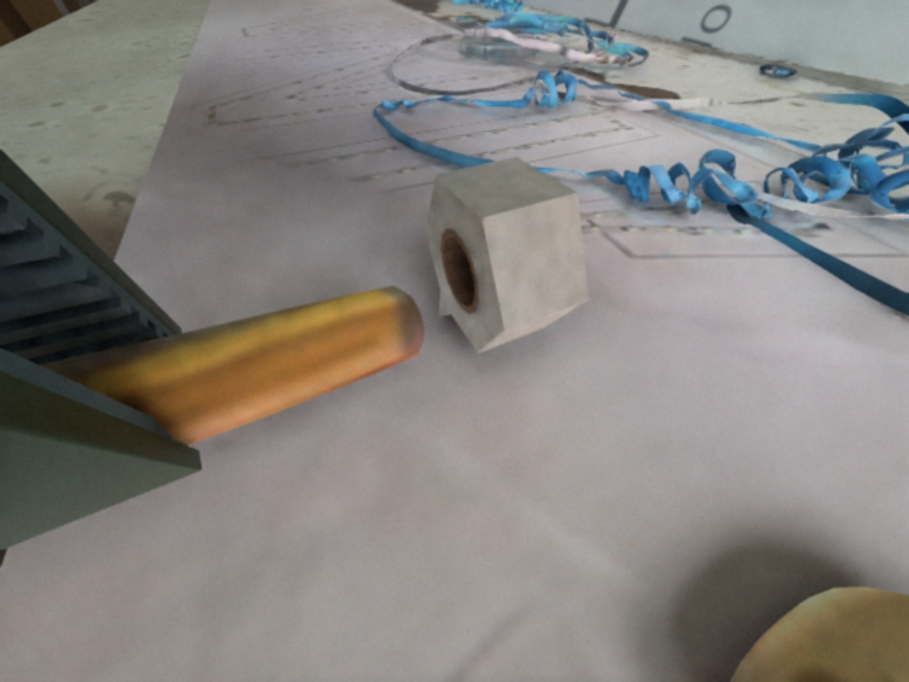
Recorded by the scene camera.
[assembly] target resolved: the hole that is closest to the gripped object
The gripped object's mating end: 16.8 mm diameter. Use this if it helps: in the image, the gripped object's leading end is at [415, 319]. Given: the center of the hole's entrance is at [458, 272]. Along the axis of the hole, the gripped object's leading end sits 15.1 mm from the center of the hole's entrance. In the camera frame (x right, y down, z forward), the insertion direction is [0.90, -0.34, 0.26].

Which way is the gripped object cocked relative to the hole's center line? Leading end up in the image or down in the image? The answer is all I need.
down
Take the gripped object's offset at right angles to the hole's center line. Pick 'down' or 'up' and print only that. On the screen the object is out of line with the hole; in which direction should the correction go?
up
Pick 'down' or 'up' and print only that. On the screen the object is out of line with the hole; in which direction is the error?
down
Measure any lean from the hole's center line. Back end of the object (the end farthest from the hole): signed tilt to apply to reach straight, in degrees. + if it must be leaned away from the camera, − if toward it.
6°
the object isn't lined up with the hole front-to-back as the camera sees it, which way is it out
forward, toward the camera
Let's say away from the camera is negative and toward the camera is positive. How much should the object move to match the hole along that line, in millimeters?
-7.1 mm
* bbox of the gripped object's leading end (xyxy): [404, 289, 428, 349]
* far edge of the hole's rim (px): [448, 277]
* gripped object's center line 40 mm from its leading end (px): [198, 378]
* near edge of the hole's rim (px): [470, 266]
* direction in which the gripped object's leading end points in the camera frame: [0.89, -0.28, 0.37]
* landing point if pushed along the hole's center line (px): [477, 298]
